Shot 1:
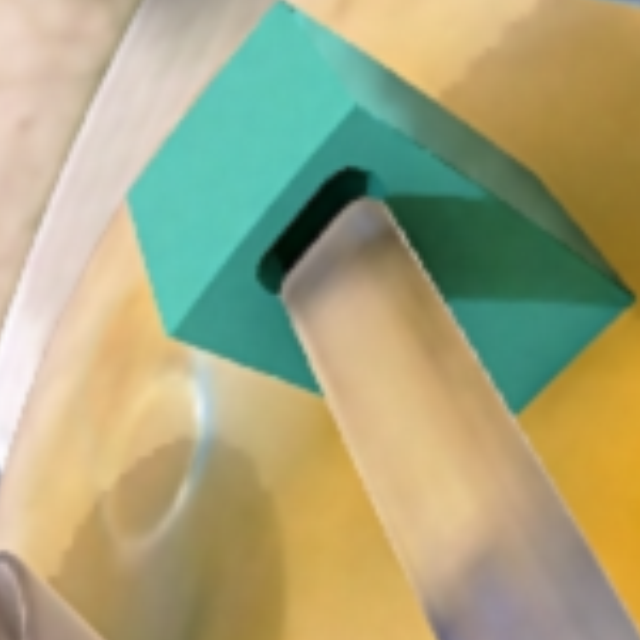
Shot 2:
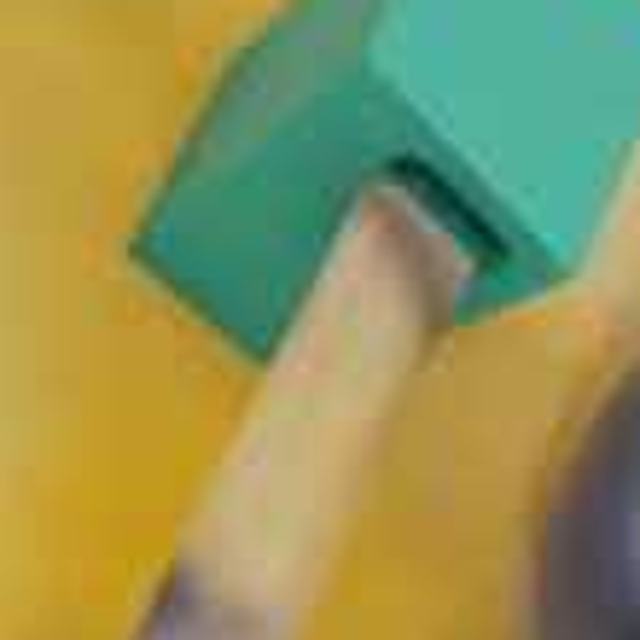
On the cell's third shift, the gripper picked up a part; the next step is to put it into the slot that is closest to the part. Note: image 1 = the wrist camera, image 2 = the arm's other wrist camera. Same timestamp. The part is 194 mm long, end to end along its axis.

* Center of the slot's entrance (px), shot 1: (320, 233)
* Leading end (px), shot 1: (334, 253)
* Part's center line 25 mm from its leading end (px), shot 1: (394, 370)
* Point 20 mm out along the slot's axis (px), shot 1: (366, 319)
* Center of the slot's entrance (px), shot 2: (441, 218)
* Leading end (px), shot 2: (417, 232)
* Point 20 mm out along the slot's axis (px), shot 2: (380, 347)
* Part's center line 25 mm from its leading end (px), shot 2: (337, 393)
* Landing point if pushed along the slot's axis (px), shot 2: (423, 220)
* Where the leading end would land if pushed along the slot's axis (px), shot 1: (330, 246)
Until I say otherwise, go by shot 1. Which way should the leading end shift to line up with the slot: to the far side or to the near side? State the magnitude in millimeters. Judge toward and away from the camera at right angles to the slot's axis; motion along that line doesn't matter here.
Near side, 2.6 mm
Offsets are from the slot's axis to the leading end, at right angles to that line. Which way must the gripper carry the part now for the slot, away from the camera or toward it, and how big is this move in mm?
Toward the camera, 2.6 mm.
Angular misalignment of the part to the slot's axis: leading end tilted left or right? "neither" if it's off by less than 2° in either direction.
neither
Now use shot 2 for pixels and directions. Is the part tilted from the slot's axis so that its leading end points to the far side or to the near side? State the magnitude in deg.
0°
